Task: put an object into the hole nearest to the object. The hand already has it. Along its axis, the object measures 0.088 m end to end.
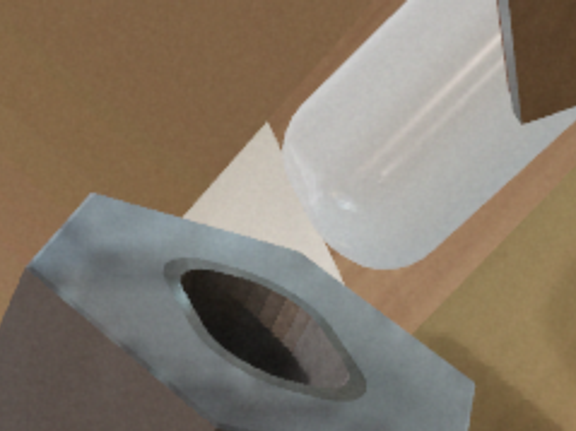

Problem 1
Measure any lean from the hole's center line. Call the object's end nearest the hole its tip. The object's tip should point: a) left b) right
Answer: b
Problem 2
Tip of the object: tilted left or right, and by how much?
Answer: Left by 19°
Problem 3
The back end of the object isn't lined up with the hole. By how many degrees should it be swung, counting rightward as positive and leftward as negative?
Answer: -19°
